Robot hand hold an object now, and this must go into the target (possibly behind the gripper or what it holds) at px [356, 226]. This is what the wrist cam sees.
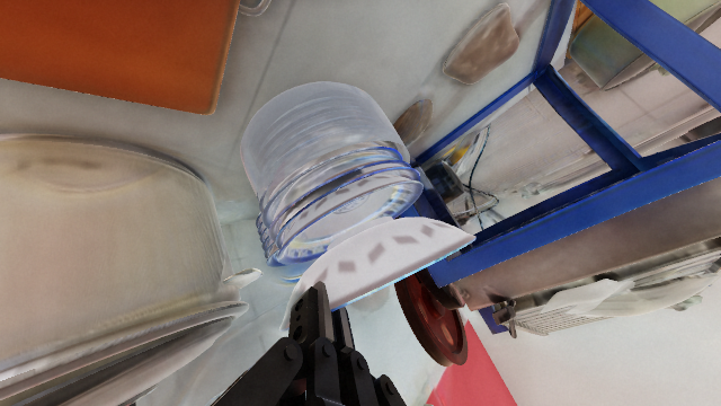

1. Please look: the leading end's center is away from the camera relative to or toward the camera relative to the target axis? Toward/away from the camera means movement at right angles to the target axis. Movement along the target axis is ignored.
Toward
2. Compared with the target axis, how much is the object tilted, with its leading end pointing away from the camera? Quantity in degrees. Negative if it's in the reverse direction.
+0.5
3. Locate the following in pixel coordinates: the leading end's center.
(360, 234)
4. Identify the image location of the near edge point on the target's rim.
(345, 205)
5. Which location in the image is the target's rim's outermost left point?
(290, 259)
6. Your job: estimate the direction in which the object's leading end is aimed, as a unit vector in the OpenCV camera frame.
[-0.42, -0.85, 0.32]
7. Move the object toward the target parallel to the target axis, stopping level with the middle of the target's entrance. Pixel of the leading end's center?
(353, 220)
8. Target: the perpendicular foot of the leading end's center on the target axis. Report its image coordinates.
(362, 238)
